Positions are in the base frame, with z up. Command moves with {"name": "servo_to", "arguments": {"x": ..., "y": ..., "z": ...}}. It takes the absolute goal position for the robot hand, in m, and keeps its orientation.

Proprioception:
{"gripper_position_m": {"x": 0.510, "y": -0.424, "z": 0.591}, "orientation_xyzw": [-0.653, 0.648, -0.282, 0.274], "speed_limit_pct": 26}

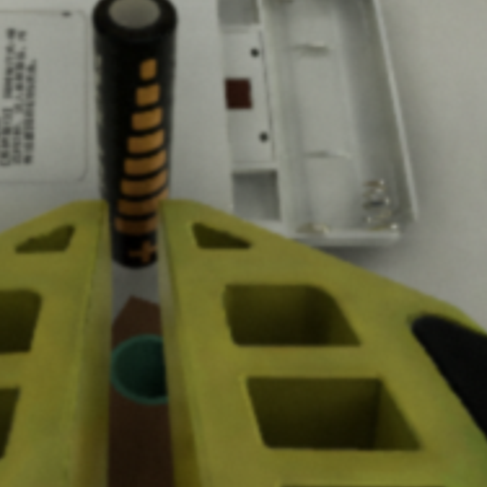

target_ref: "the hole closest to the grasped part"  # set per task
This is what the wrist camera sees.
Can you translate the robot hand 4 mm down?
{"name": "servo_to", "arguments": {"x": 0.510, "y": -0.424, "z": 0.587}}
